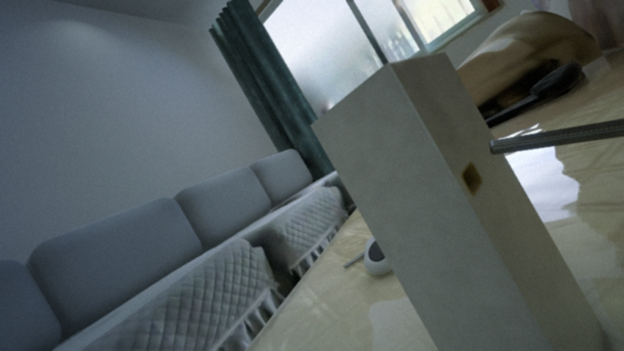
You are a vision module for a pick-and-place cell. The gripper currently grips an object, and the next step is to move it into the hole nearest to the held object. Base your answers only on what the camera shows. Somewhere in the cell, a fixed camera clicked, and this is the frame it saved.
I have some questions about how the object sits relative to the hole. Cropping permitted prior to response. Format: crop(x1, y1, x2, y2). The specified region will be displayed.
crop(394, 0, 624, 230)
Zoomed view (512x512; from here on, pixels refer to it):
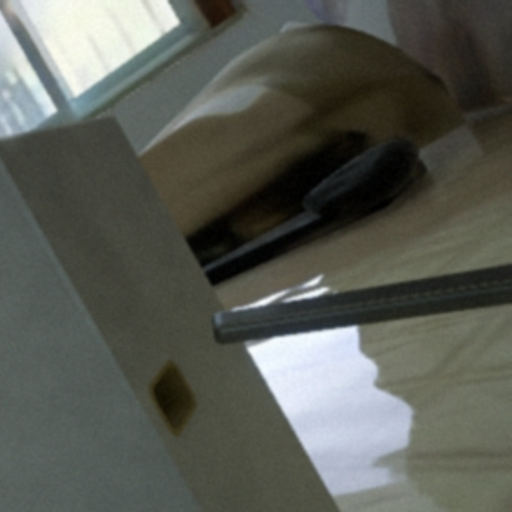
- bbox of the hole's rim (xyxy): [153, 366, 192, 428]
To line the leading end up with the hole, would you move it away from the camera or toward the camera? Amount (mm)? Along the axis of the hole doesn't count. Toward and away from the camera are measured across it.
3.8 mm toward
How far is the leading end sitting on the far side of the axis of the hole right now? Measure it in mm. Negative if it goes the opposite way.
3.8
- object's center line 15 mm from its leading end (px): (391, 301)
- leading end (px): (212, 329)
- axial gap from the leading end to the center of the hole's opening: 5.3 mm
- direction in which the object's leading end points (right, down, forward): [-0.83, 0.13, 0.55]
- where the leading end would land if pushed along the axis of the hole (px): (165, 347)
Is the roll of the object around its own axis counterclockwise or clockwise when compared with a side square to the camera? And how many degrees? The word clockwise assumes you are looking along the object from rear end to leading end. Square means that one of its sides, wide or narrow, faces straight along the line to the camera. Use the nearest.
17° counterclockwise
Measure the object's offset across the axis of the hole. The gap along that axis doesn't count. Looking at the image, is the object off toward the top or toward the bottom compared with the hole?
It's off toward the top of the image.
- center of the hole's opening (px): (173, 396)
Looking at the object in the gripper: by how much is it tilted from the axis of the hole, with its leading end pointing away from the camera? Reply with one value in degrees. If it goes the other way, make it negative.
-17
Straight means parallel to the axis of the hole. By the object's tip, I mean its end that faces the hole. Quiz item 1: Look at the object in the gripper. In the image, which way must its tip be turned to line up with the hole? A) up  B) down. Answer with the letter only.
B
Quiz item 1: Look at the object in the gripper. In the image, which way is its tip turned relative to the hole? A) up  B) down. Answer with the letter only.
A
